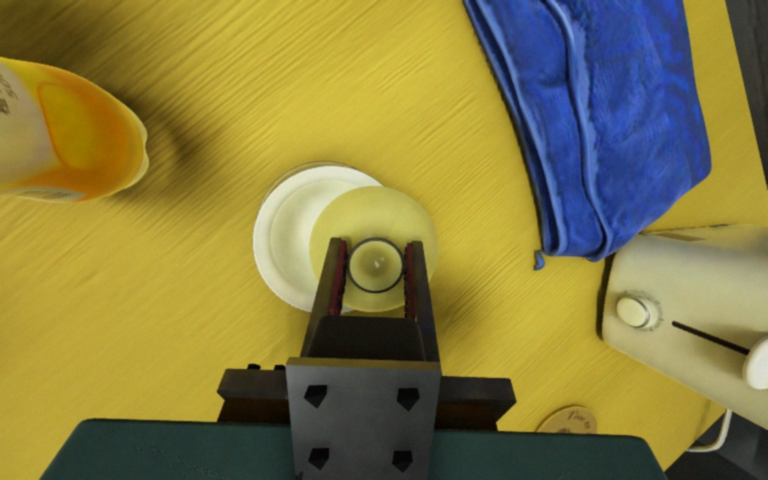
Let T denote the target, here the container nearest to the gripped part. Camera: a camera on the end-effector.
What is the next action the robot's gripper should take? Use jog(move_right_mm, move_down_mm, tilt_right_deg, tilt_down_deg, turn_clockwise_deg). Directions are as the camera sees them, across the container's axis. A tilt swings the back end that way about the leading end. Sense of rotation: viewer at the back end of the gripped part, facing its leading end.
jog(-21.8, -3.6, 12, 1, 0)
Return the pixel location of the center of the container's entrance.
[334, 243]
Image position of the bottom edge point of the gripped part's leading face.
[374, 311]
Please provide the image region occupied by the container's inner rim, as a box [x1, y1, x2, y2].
[256, 169, 404, 311]
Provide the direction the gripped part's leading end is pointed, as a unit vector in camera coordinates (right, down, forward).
[-0.05, -0.20, 0.98]
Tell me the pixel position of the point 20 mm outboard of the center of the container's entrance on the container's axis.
[338, 252]
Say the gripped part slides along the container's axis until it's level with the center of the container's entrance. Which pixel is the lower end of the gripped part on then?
[371, 247]
